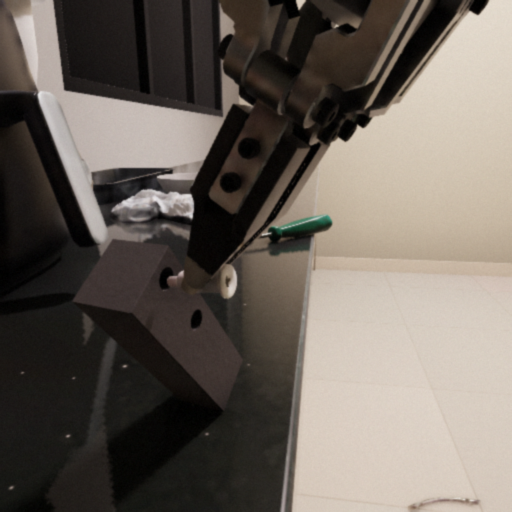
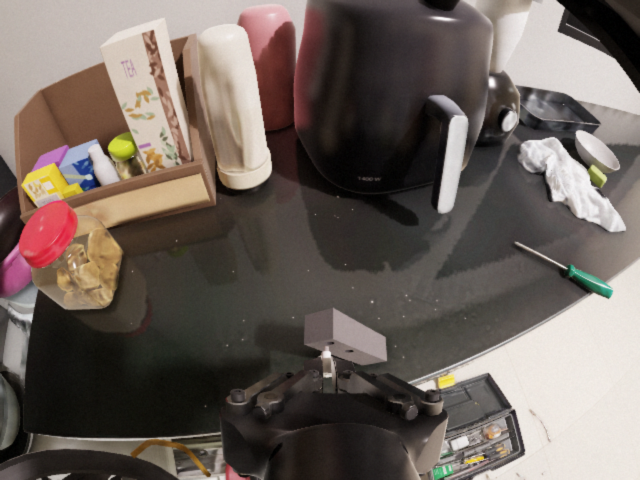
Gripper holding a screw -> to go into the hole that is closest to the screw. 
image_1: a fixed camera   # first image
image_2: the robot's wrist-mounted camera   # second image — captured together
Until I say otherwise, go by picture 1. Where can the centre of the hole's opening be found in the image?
x=166, y=278
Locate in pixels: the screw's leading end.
x=169, y=281
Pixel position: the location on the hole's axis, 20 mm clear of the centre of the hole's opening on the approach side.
x=216, y=286
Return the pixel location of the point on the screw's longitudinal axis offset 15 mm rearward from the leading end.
x=206, y=281
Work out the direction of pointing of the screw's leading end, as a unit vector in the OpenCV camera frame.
[-0.90, 0.03, 0.43]
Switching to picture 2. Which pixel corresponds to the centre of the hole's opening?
x=329, y=343
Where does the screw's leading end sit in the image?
x=326, y=346
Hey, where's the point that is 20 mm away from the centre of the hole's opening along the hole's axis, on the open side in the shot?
x=328, y=368
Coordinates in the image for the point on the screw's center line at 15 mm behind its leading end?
x=326, y=364
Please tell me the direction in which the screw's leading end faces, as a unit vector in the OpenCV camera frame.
[0.01, -0.72, 0.70]
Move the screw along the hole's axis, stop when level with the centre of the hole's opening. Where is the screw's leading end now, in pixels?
x=326, y=343
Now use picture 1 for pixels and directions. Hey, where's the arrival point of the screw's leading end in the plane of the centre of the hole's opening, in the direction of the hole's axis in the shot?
x=162, y=280
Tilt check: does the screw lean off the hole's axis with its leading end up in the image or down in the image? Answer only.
down
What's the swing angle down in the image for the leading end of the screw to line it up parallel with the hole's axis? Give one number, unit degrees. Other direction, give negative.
-7.4
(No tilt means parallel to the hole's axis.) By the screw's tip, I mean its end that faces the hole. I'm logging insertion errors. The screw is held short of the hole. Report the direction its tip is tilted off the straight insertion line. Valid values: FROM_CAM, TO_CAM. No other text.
FROM_CAM
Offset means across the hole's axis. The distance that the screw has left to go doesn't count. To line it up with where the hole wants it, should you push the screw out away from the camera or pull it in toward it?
Push out
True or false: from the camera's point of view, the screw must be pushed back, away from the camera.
True
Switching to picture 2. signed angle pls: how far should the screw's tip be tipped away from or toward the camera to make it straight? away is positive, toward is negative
-7.8°
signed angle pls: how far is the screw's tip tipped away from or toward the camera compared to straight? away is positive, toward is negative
+7.8°
